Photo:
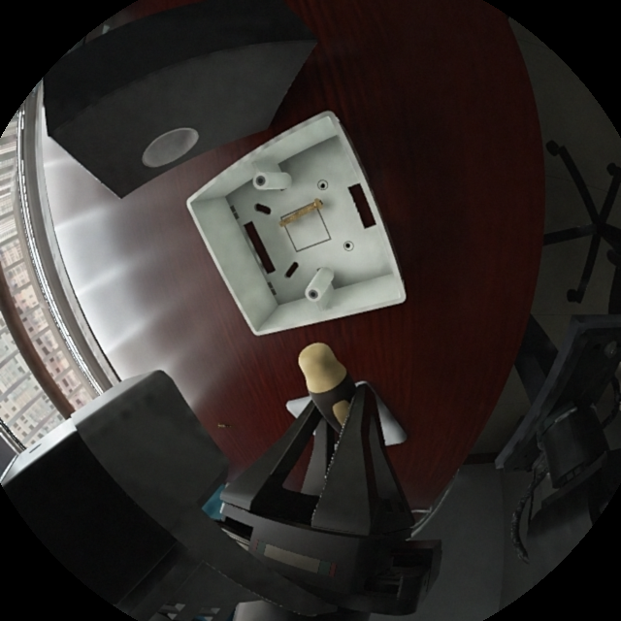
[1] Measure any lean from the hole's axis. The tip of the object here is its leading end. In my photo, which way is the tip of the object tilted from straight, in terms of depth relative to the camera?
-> Away from the camera
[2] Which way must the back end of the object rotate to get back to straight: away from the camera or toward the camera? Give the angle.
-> Away from the camera, 4°
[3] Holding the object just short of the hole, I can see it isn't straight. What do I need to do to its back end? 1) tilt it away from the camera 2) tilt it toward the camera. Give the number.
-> 1
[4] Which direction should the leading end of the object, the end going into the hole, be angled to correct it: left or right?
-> left
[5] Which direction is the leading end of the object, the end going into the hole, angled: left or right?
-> right
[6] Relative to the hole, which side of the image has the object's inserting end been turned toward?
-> Right
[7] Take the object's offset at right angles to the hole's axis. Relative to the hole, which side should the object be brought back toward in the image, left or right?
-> Left
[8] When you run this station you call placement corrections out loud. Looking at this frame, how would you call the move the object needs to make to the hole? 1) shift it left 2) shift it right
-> 1
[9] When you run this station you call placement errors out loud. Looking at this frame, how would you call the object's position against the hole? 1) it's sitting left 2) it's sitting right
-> 2
